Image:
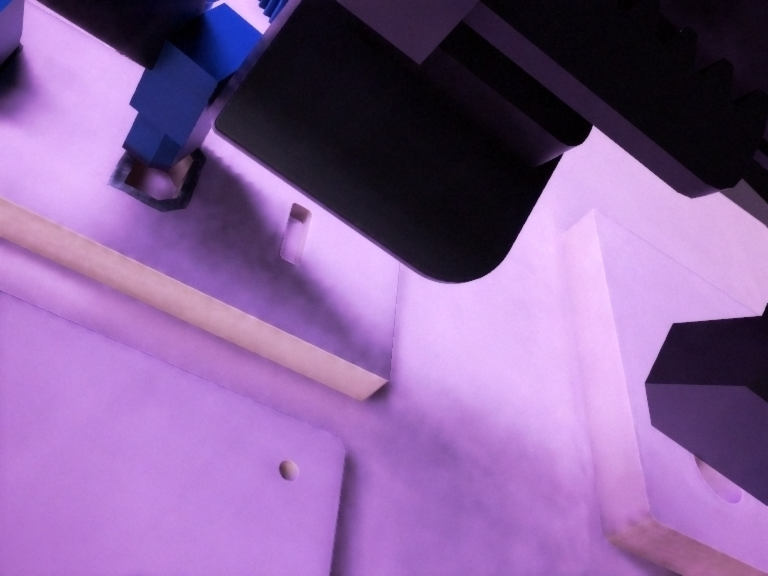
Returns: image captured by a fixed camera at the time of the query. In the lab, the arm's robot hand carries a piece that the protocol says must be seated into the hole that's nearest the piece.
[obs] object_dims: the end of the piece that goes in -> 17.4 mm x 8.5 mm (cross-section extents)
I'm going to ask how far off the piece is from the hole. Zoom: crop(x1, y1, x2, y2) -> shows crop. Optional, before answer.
crop(80, 10, 310, 240)
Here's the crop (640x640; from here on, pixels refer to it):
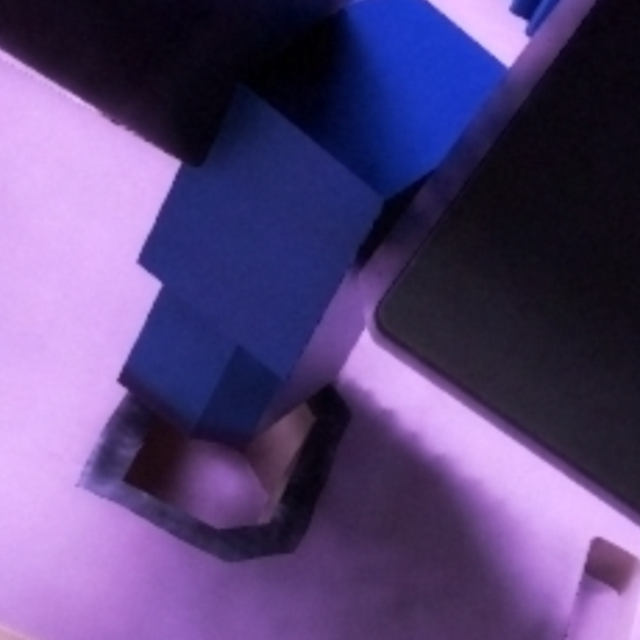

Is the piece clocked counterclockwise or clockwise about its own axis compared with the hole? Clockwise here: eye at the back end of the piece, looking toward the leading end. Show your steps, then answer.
Across its leading end, its midline runs from [192, 330] to [292, 410]
Matched to the hole, that would run from [183, 339] to [300, 401]
So it's rolled about 17° clockwise
Answer: Clockwise

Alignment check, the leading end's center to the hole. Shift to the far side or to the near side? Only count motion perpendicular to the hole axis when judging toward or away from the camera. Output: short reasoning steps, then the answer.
Leading end at [242, 370], hole at [231, 432]
Gap along the axis ≈ 2.6 mm
Pushed straight in, it lands at [228, 396]
Its miss has a component of 29.9 px to the far side
Scale that way ≈ 9.53 px/mm
Offset = 29.9 / 9.53 = 3.1 mm
Answer: Near side

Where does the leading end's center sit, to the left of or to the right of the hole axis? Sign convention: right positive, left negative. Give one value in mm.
-1.3

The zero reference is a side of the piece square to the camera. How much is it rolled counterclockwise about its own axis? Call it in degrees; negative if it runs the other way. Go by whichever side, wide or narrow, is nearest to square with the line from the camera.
-16
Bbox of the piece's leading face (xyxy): [124, 286, 336, 446]
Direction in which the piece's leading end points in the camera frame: [-0.55, 0.56, 0.62]
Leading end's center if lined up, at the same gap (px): [245, 406]
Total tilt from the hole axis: 1 deg
